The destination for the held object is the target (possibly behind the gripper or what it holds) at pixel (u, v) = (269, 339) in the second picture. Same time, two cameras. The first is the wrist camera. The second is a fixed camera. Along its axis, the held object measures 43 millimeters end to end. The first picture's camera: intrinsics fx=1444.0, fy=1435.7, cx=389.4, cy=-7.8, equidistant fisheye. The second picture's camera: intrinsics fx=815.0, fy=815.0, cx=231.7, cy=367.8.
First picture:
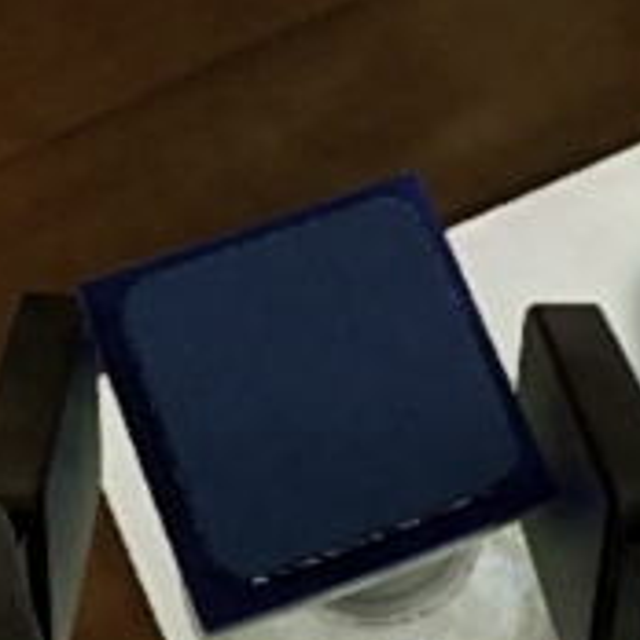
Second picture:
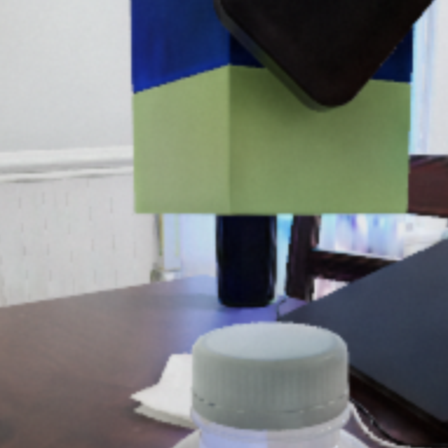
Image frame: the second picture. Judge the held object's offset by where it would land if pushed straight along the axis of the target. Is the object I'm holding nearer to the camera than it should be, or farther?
It's nearer than it should be.
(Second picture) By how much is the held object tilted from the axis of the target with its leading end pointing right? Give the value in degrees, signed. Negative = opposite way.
-1
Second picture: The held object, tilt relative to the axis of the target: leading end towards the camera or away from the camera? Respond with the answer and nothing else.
Towards
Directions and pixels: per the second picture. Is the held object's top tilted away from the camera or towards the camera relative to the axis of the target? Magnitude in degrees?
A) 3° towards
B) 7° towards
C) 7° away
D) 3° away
C
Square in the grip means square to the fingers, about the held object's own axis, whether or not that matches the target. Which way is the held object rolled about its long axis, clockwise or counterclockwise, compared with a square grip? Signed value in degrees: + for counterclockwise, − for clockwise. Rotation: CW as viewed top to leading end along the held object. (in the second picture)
21
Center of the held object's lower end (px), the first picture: [296, 459]
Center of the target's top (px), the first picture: [370, 508]
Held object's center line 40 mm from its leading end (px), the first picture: [316, 389]
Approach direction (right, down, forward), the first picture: [0.01, 0.49, 0.87]
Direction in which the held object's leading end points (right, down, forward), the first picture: [-0.10, 0.45, 0.88]
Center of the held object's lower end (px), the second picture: [264, 214]
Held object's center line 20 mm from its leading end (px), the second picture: [265, 83]
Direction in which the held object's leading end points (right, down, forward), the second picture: [0.00, 0.98, 0.19]
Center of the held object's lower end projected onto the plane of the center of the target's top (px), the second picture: [265, 352]
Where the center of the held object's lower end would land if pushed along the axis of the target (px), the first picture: [310, 493]
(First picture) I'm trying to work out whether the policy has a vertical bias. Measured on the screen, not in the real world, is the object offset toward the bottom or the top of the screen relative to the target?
Top
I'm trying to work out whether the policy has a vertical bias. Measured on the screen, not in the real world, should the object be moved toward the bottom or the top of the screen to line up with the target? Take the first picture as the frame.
Bottom
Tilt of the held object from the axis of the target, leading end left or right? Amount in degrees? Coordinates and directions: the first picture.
Left, 7°
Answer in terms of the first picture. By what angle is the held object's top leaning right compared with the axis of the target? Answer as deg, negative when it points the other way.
7
